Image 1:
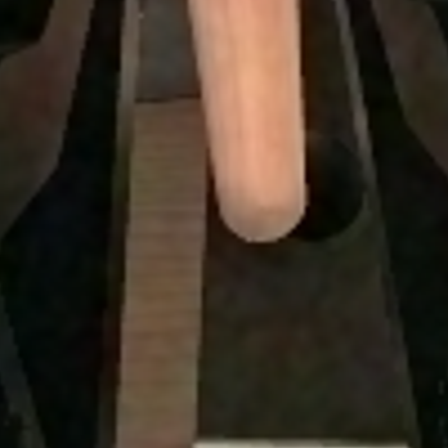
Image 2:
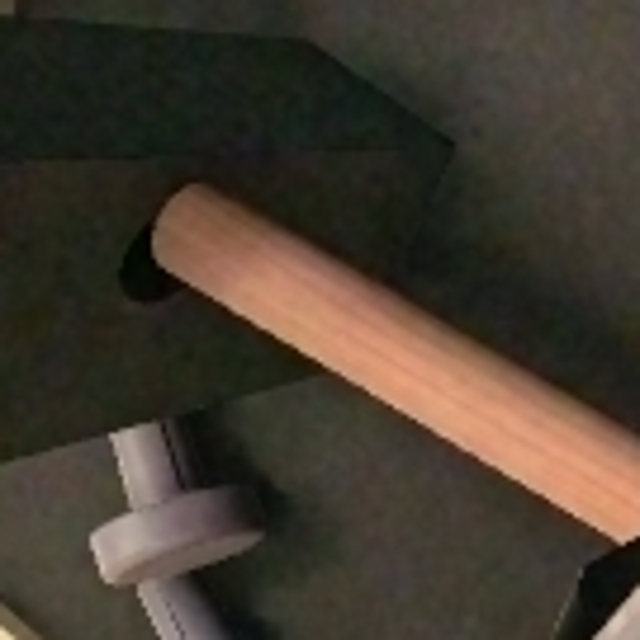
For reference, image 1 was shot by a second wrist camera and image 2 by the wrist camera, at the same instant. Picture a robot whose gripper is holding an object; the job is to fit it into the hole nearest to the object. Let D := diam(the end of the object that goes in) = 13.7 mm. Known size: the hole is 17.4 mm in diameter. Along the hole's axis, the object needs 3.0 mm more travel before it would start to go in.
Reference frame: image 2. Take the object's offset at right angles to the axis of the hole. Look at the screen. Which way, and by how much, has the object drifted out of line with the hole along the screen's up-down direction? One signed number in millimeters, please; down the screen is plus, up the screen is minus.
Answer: -5 mm
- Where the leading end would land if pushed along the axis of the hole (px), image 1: (261, 209)
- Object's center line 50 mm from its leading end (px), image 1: (245, 34)
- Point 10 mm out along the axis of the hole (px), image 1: (314, 163)
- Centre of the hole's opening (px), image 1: (310, 185)
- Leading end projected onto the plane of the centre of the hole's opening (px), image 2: (166, 209)
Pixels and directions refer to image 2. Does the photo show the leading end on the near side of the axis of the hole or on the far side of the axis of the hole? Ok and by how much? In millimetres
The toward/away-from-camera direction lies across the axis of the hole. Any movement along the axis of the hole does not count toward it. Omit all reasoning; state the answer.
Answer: Near side, 7 mm
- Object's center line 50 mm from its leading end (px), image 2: (482, 398)
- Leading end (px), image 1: (262, 202)
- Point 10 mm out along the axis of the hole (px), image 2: (218, 291)
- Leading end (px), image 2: (181, 221)
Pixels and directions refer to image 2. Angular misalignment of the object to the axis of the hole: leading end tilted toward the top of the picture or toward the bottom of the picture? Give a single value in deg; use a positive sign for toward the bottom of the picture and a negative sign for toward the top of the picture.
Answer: 7
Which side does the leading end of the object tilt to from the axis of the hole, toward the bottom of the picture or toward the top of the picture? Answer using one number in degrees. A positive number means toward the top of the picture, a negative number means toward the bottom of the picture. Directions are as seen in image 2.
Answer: -7
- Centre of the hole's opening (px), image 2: (170, 253)
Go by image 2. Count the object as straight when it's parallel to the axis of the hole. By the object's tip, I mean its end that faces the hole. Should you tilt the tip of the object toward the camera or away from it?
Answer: away
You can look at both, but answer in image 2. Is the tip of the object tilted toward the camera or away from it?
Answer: toward
